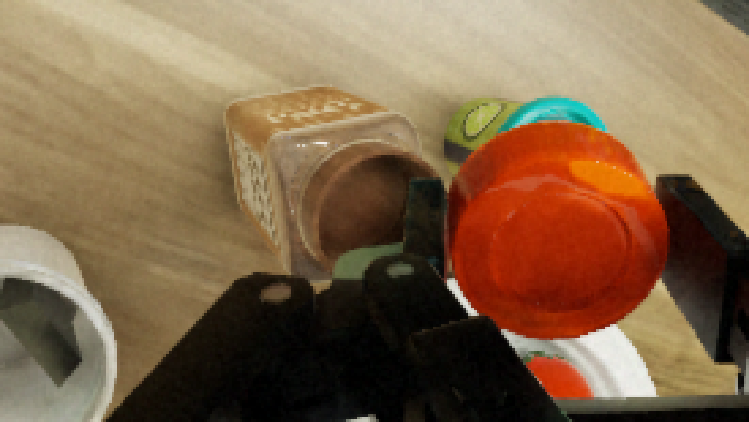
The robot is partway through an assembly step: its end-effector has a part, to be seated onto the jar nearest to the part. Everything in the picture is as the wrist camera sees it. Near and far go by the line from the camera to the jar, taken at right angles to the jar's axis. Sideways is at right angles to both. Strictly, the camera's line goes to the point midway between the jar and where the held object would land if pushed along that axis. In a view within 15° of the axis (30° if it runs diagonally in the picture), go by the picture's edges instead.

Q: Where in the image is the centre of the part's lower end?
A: [547, 213]
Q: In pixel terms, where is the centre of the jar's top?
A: [383, 221]
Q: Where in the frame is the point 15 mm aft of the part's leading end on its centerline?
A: [561, 253]
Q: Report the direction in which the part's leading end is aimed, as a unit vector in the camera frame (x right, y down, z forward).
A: [-0.04, -0.38, 0.92]
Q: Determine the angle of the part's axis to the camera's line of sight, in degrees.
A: 33°
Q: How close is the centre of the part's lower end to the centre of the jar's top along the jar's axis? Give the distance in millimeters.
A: 41.6 mm
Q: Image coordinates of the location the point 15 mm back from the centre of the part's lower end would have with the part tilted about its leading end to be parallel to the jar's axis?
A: [589, 233]
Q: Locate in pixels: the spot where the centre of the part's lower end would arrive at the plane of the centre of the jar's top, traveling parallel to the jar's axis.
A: [460, 172]
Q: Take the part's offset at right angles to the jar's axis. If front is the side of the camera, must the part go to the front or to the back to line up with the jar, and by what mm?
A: To the front, 12.3 mm.
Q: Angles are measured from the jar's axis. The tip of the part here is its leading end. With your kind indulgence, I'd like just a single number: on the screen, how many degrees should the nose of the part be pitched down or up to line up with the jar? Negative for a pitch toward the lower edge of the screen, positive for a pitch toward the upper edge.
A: -25°
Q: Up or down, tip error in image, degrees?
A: Up 25°
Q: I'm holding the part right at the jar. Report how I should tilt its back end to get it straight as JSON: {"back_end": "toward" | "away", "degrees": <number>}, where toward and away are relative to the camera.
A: {"back_end": "away", "degrees": 10}
